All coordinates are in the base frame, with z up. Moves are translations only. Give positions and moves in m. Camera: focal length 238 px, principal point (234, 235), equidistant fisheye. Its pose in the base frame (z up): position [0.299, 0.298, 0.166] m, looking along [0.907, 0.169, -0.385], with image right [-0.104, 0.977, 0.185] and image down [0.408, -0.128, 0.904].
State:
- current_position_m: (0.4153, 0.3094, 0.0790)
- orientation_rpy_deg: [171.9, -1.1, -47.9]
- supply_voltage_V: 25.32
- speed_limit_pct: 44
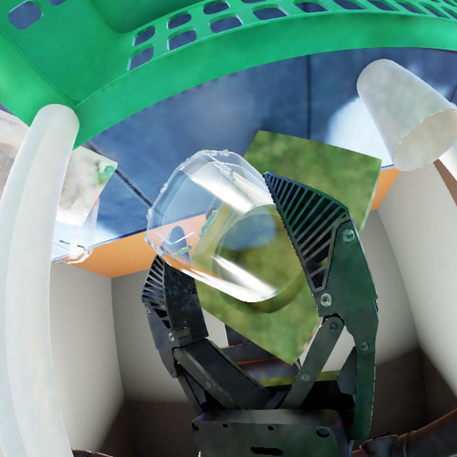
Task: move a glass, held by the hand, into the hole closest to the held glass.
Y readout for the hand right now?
0.3094 m
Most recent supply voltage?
25.32 V
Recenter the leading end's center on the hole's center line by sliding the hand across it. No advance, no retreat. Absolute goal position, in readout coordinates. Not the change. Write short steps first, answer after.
Now at (0.4153, 0.3094, 0.0790)
Move by (0.0035, -0.0057, 0.0060)
x: 0.4153 + 0.0035 = 0.4188
y: 0.3094 - 0.0057 = 0.3037
z: 0.0790 + 0.0060 = 0.0850
Answer: (0.4188, 0.3037, 0.0850)
